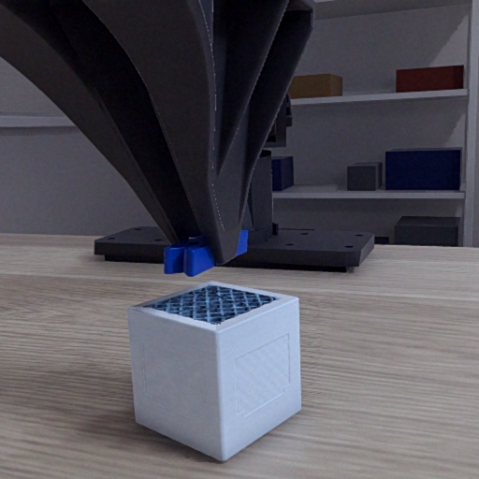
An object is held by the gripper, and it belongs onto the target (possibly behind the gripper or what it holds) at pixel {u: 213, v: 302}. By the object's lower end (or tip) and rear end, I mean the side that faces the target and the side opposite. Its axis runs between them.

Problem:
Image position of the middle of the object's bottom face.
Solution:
[209, 262]
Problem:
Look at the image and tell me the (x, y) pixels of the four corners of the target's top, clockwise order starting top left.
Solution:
[123, 308], [211, 280], [301, 297], [216, 332]
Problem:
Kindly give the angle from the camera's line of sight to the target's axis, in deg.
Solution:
73
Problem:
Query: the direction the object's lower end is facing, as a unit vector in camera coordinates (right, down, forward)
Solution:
[-0.04, 0.98, 0.17]
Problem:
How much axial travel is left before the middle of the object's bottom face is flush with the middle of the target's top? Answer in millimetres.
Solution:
11.6 mm
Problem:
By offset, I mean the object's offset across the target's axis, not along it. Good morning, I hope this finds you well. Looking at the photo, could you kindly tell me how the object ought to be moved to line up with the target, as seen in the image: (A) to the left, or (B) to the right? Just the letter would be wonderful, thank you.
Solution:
B
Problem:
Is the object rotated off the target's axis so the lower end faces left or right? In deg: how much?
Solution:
4° left
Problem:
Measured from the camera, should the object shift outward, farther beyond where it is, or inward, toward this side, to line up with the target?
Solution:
Inward
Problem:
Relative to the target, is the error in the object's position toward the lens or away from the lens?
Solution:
Away from the lens
